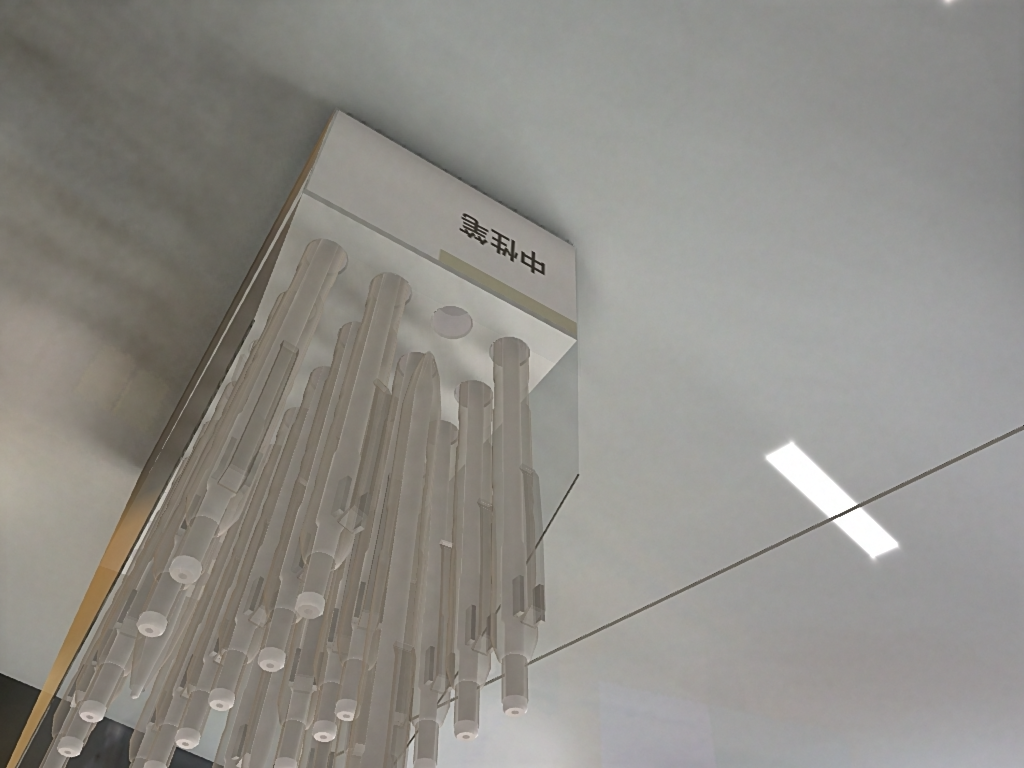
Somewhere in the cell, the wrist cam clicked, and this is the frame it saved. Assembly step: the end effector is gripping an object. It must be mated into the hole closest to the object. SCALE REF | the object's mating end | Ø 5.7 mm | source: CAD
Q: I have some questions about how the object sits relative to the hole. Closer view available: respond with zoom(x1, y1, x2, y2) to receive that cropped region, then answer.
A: zoom(350, 300, 500, 450)
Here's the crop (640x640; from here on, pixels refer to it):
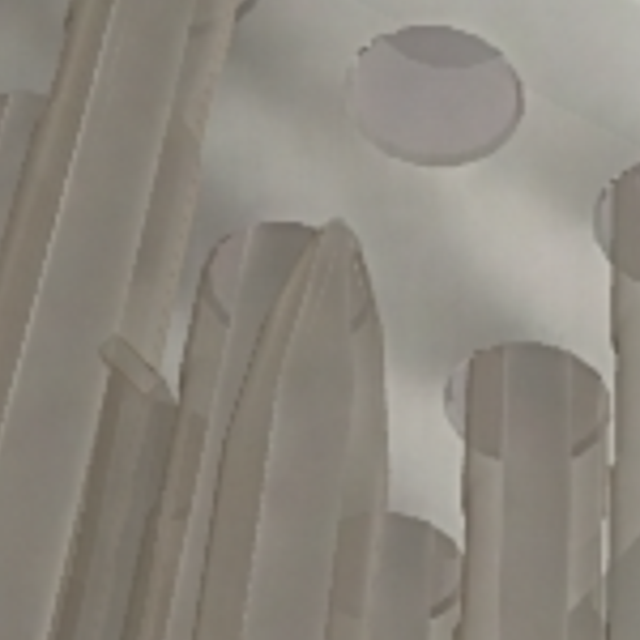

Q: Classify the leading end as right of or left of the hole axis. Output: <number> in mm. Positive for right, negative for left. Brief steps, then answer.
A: Leading end at (337, 219), hole at (433, 96)
Gap along the axis ≈ 8.3 mm
Pushed straight in, it lands at (352, 129)
Its miss has a component of 74.9 px left
Scale that way ≈ 17.16 px/mm
Offset = 74.9 / 17.16 = 4.4 mm
Answer: -4.4

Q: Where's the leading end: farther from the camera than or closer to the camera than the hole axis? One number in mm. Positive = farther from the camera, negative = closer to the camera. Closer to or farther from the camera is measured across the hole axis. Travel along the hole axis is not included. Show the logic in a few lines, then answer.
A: Leading end at (337, 219), hole at (433, 96)
Gap along the axis ≈ 8.3 mm
Pushed straight in, it lands at (352, 129)
Its miss has a component of 44.9 px farther from the camera
Scale that way ≈ 13.34 px/mm
Offset = 44.9 / 13.34 = 3.4 mm
Answer: +3.4

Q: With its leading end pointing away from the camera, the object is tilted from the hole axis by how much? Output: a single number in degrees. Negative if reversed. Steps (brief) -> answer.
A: If it were straight, the object would be seen about 41° from end-on
It's seen about 40° from end-on
Its rear end leans 41 - 40 = 1° closer to the camera, so its leading end points farther from the camera
Answer: +1

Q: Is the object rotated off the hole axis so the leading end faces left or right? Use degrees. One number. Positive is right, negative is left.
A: -1
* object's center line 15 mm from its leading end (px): (314, 396)
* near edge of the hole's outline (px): (444, 31)
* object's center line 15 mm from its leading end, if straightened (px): (307, 397)
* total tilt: 1°
